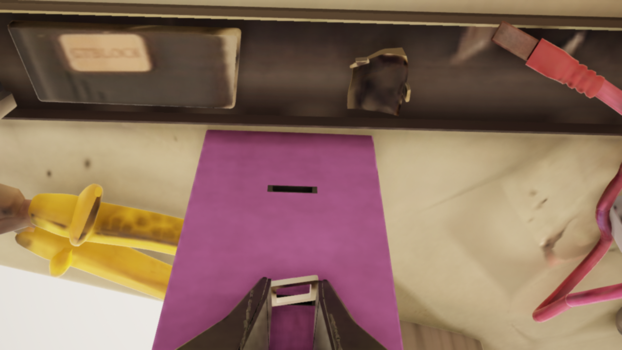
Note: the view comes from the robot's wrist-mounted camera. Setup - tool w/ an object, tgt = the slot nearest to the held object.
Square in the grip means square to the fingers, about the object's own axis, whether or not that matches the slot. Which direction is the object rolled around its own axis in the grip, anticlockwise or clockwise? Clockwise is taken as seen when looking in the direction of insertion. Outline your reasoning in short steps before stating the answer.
Across its leading end, its midline runs from (269, 304) to (316, 297)
Square in the fingers, that would run from (269, 299) to (316, 302)
So it's rolled about 13° anticlockwise
Answer: anticlockwise

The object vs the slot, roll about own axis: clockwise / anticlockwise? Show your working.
Across its leading end, its midline runs from (269, 304) to (316, 297)
Matched to the slot, that would run from (269, 300) to (316, 301)
So it's rolled about 11° anticlockwise
Answer: anticlockwise

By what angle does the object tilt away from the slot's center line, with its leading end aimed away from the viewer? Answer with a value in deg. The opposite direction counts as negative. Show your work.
Leading end at (293, 300)
10 mm back along its center line: (293, 286)
If it were straight, that would be at (294, 279)
The difference has a component of 6.0 px toward the viewer
At about 2.94 px/mm, that's 6.0 / 2.94 = 2.0 mm
Its tail end leans asin(2.0 / 10) = 12° that way, so its leading end points away from the viewer
Answer: 12

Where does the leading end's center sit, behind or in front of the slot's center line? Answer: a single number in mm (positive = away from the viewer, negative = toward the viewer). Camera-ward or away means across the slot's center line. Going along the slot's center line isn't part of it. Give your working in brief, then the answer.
Leading end at (293, 300), slot at (288, 299)
Gap along the axis ≈ 7.5 mm
Pushed straight in, it lands at (292, 315)
Its miss has a component of 15.6 px toward the viewer
Scale that way ≈ 2.79 px/mm
Offset = 15.6 / 2.79 = 5.6 mm
Answer: -5.6
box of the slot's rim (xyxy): [263, 295, 312, 304]
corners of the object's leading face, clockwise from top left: (269, 301), (315, 295), (316, 300), (270, 306)
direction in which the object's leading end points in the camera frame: [-0.05, 0.60, 0.80]
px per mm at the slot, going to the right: 3.2
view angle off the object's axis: 24 degrees
